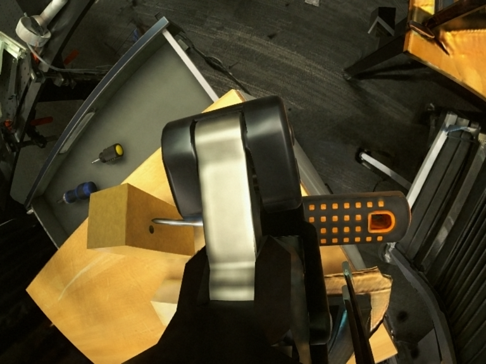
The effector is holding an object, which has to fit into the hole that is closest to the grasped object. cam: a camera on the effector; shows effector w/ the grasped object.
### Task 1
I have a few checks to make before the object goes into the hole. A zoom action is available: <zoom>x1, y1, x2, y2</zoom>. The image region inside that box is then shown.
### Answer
<zoom>100, 170, 200, 270</zoom>
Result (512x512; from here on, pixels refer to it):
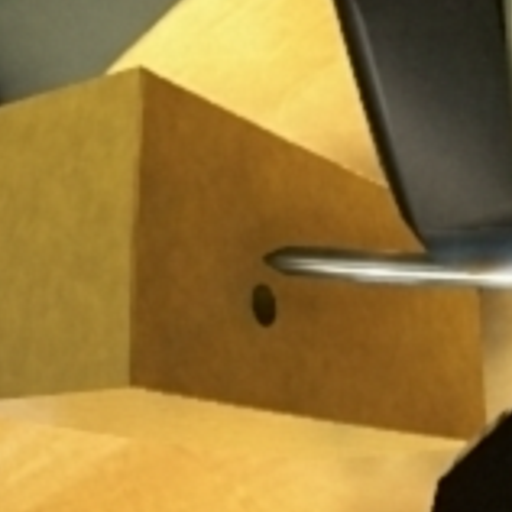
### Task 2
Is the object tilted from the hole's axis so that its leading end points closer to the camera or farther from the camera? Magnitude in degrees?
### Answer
7° farther
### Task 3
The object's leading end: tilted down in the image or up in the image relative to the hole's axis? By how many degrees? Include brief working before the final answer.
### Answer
Leading end at [266, 259]
20 mm back along its center line: [368, 262]
If it were straight, that would be at [375, 240]
The difference has a component of 20.6 px down in the image
At about 6.95 px/mm, that's 20.6 / 6.95 = 3.0 mm
Its rear end leans asin(3.0 / 20) = 9° that way, so its leading end points up in the image
Final answer: 9° up
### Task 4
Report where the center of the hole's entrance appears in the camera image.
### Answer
[264, 305]
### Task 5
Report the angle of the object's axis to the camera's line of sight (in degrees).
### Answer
48
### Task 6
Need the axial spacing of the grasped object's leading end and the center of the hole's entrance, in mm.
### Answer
1.5
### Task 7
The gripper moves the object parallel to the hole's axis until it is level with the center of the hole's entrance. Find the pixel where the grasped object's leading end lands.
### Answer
[258, 261]
